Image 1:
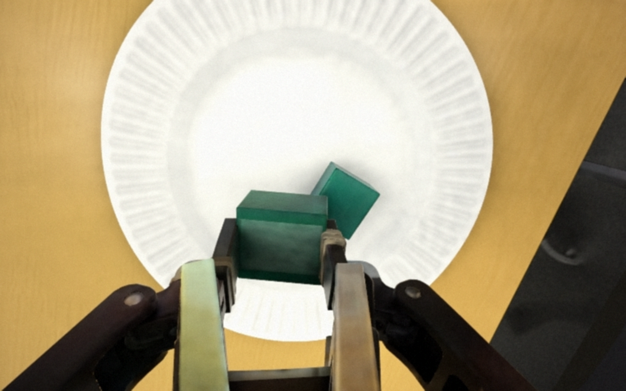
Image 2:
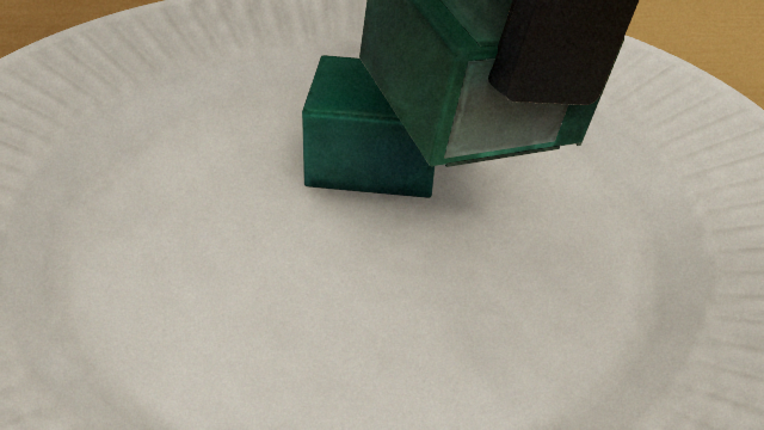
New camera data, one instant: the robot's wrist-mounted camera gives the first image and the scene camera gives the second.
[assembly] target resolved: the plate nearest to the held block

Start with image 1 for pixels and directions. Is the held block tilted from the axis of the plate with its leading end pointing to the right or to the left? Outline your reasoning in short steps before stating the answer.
Leading end at (287,224)
20 mm back along its center line: (282,241)
If it were straight, that would be at (287,239)
The difference has a component of 4.8 px to the left
At about 2.09 px/mm, that's 4.8 / 2.09 = 2.3 mm
Its rear end leans asin(2.3 / 20) = 7° that way, so its leading end points to the right
Answer: right

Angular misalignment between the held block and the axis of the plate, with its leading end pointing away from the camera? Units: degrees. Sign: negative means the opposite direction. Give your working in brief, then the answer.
Leading end at (287,224)
20 mm back along its center line: (282,241)
If it were straight, that would be at (287,239)
The difference has a component of 1.9 px further from the camera
At about 1.91 px/mm, that's 1.9 / 1.91 = 1.0 mm
Its rear end leans asin(1.0 / 20) = 3° that way, so its leading end points nearer to the camera
Answer: -3

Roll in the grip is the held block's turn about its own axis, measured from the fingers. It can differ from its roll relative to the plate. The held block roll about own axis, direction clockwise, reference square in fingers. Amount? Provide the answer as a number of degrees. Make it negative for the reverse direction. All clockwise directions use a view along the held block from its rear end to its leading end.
1

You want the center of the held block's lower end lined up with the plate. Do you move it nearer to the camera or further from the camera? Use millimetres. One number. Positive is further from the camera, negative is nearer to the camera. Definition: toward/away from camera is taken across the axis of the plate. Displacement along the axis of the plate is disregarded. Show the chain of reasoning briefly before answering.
Image 1: leading end at (287,224), plate at (297,174)
Image 2: leading end at (465,103), plate at (362,196)
Let g be the gap along the axis, d the offset away from image 1's camera, and s the offset to the right in image 1
s ≈ -5.3 mm
In image 1 it looks 26.6 mm out along the axis: 0.21 g + 0.98 d + 0.07 s = 26.6
In image 2 it looks 21.8 mm out along the axis: 0.8 g + 0.25 d + 0.55 s = 21.8
Solving: g = 23.9 mm, d = 22.4 mm
Answer: -22.4
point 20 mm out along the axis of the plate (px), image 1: (297,182)
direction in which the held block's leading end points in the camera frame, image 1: [0.05, -0.32, 0.94]
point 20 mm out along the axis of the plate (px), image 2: (364,125)
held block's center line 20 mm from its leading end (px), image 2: (486,23)
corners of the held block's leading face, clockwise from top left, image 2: (357,61), (494,48), (583,148), (429,173)
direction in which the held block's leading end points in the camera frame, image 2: [-0.14, 0.72, 0.68]
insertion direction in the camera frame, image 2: [-0.04, 0.78, 0.62]
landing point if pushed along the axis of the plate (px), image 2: (454,188)
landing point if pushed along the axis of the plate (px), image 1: (288,209)

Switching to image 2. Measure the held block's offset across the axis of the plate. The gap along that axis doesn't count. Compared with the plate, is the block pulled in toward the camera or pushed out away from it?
Pushed out

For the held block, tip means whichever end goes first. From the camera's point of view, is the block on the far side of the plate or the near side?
The far side
